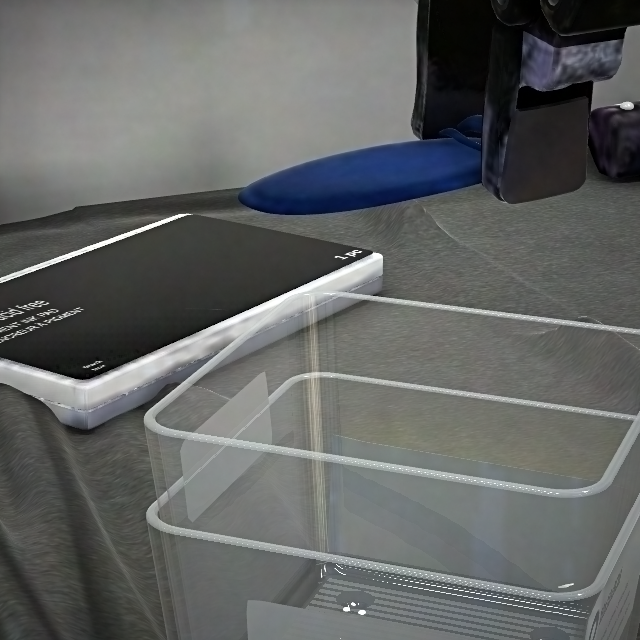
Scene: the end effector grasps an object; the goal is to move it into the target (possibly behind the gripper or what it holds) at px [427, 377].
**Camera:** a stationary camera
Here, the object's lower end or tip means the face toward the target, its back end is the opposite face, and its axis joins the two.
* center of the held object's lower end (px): [387, 175]
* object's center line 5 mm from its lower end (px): [386, 153]
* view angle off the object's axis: 65 degrees
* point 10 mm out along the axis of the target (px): [429, 335]
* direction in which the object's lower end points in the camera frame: [0.05, 0.87, 0.48]
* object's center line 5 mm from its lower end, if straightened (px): [388, 152]
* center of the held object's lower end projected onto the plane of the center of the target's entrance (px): [383, 387]

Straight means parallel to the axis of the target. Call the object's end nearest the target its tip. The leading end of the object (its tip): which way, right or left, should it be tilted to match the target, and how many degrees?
Left, 3°

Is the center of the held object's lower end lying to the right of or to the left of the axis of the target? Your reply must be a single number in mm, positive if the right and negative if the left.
-9.9

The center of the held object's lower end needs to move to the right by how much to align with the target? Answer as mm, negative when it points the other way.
9.9

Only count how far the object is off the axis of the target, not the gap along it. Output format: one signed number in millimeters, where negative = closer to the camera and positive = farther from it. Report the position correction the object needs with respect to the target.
6.8

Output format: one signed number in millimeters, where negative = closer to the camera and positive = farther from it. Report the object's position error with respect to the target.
-6.8

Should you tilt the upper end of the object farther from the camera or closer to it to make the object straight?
farther

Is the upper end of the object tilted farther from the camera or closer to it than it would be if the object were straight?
closer
